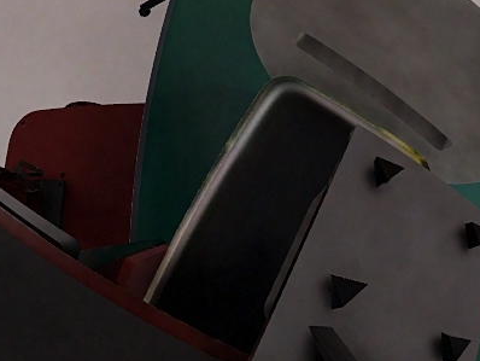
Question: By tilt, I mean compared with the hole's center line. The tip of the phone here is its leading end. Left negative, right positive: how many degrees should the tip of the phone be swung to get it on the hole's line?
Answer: 5°

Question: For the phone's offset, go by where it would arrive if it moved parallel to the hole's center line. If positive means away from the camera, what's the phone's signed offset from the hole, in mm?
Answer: +2.3 mm

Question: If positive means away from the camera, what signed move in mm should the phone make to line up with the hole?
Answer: -2.3 mm

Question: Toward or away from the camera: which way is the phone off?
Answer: Away from the camera
